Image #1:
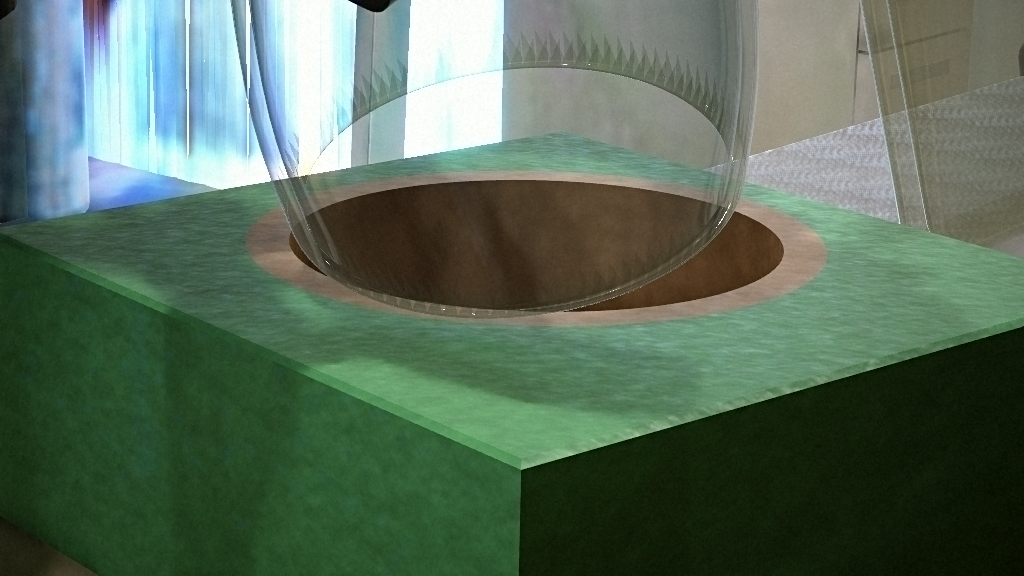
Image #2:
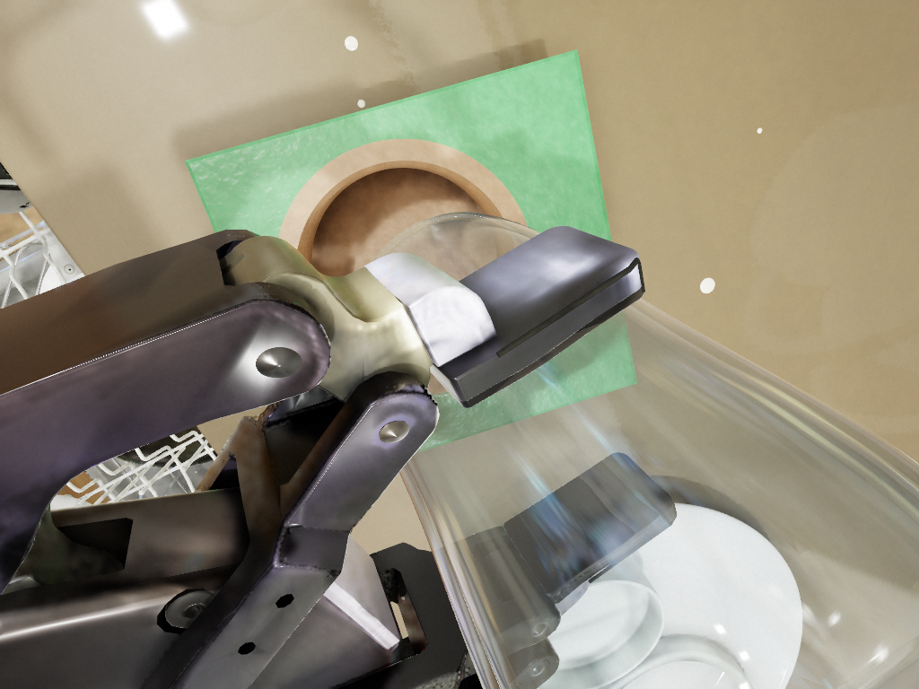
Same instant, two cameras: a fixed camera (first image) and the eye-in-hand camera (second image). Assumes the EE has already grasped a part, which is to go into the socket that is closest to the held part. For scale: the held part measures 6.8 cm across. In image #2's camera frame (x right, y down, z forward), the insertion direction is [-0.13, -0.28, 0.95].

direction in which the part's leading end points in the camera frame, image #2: [-0.38, -0.48, 0.79]
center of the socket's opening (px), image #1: (536, 239)

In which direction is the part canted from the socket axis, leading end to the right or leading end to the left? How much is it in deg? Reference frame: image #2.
15.1 degrees left

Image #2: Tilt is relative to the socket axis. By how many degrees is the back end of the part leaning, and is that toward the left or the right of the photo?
15.1°, toward the right.
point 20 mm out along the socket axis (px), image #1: (539, 103)

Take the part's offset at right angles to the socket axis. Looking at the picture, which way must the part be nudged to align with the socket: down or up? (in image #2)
Up
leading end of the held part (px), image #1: (515, 182)

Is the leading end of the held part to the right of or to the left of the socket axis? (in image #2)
right

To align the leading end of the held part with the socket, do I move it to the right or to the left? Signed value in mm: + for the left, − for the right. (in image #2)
12
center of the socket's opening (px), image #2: (409, 277)
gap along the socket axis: 12 mm
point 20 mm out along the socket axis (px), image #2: (411, 287)
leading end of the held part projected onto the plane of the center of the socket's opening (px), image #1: (513, 267)

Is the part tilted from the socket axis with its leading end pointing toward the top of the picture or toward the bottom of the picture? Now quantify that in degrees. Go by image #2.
14.1 degrees up

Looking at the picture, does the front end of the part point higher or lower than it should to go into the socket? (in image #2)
higher
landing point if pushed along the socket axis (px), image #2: (448, 304)
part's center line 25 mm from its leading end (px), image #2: (486, 352)
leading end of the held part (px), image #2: (452, 312)
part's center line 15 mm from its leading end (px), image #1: (505, 89)

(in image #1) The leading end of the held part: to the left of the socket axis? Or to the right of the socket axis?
left

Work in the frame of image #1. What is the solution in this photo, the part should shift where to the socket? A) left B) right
B
